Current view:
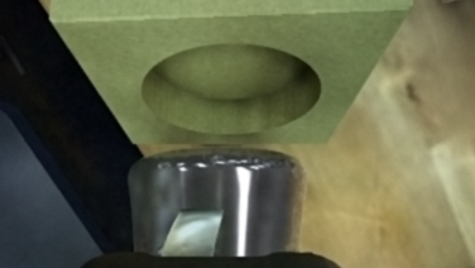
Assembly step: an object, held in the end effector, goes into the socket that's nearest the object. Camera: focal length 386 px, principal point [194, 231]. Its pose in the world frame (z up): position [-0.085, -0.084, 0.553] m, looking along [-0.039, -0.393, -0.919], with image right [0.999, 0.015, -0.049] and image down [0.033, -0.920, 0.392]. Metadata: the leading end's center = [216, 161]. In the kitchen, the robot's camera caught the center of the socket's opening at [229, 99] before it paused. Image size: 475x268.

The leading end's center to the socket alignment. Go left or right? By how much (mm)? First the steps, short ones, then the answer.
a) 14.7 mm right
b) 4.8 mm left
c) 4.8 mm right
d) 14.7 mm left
Leading end at [216, 161], socket at [229, 99]
Gap along the axis ≈ 31.2 mm
Pushed straight in, it lands at [218, 95]
Its miss has a component of 10.5 px left
Scale that way ≈ 2.2 px/mm
Offset = 10.5 / 2.2 = 4.8 mm
So: c
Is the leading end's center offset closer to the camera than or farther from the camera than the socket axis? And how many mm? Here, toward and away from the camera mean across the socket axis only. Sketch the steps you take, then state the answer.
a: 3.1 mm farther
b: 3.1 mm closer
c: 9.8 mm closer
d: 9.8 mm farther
Leading end at [216, 161], socket at [229, 99]
Gap along the axis ≈ 31.2 mm
Pushed straight in, it lands at [218, 95]
Its miss has a component of 3.4 px closer to the camera
Scale that way ≈ 1.1 px/mm
Offset = 3.4 / 1.1 = 3.1 mm
So: b
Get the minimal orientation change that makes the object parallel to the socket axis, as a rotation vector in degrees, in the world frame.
[-9, -1, -1]
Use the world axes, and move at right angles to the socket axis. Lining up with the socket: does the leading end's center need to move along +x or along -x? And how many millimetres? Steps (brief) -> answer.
Move right ≈ 4.8 mm, along [1.00, 0.01, 0.02]
Move farther from the camera ≈ 3.1 mm, along [0.03, -0.53, -0.85]
x: 4.8 × 1.0 + 3.1 × 0.03 = 4.9 mm
So: 4.9 mm +x
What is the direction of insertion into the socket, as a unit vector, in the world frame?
[0.00, 0.85, -0.53]
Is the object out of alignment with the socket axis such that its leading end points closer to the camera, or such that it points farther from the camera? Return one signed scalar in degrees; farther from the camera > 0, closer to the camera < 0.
-9
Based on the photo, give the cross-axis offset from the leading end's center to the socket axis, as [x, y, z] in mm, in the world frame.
[4.9, -1.6, -2.5]
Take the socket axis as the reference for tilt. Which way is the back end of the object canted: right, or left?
It's canted right.
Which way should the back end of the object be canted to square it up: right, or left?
It should be canted left.
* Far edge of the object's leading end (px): [217, 173]
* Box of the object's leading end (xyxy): [137, 144, 298, 173]
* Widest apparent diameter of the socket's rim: 180 px
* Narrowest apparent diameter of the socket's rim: 91 px
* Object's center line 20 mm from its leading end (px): [216, 207]
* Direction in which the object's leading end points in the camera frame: [0.00, -1.00, 0.00]
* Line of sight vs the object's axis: 80°
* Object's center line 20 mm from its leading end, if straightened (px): [215, 206]
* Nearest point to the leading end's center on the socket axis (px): [227, 164]
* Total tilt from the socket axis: 9°
